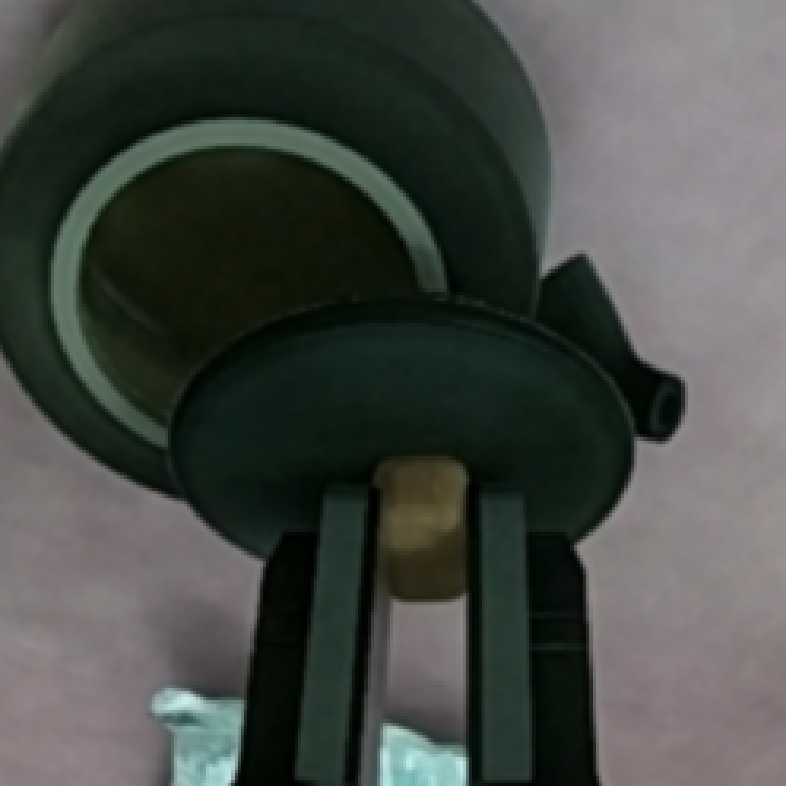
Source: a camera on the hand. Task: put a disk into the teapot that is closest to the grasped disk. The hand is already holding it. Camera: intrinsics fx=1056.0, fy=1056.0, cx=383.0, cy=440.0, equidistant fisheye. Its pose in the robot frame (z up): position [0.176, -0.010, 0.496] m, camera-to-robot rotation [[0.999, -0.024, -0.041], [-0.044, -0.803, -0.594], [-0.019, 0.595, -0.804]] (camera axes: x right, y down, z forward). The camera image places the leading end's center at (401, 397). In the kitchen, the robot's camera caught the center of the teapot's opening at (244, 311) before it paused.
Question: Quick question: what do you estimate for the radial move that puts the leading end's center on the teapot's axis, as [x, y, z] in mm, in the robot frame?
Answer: [-22.3, 7.0, 0.0]
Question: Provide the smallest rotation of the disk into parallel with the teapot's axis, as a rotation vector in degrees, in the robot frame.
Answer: [-16, 1, 0]
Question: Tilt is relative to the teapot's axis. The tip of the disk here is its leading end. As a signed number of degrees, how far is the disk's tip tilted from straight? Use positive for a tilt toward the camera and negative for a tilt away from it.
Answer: +16.1°
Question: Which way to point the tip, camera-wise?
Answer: Away from the camera.
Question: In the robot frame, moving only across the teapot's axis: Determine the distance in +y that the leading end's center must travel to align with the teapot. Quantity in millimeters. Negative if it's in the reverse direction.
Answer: 7.0
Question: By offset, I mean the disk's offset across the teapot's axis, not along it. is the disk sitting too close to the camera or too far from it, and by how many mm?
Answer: too far from the camera, 2.8 mm
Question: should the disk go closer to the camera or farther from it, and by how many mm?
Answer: closer to the camera, 2.8 mm
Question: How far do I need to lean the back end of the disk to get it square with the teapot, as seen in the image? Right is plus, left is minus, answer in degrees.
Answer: -1.9°
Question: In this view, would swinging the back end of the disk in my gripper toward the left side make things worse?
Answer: No
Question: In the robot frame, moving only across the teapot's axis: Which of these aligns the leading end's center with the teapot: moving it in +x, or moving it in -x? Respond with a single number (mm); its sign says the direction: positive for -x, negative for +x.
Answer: 22.3
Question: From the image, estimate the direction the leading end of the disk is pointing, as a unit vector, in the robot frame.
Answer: [0.02, 0.28, -0.96]
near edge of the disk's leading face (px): (428, 288)
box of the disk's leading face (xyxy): [247, 286, 557, 486]
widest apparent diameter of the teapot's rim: 350 px
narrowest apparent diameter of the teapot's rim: 302 px
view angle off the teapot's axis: 30.6 degrees
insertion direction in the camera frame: [0.02, -0.59, 0.80]
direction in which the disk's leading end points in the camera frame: [0.02, -0.80, 0.61]
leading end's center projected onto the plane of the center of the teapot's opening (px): (402, 348)
